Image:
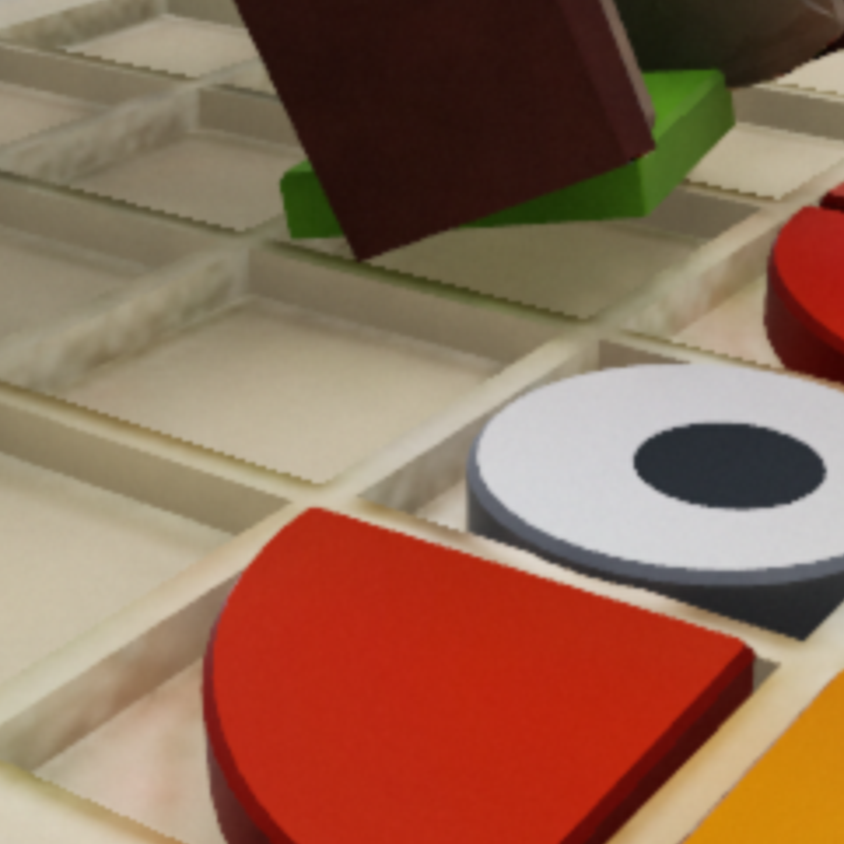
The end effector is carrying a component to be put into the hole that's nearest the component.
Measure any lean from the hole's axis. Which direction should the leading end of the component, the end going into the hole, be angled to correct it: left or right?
left
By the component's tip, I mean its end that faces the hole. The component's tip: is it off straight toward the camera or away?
Toward, by 6°.
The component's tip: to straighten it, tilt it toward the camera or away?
Away, by 6°.
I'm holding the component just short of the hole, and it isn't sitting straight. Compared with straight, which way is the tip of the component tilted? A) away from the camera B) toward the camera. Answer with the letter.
B
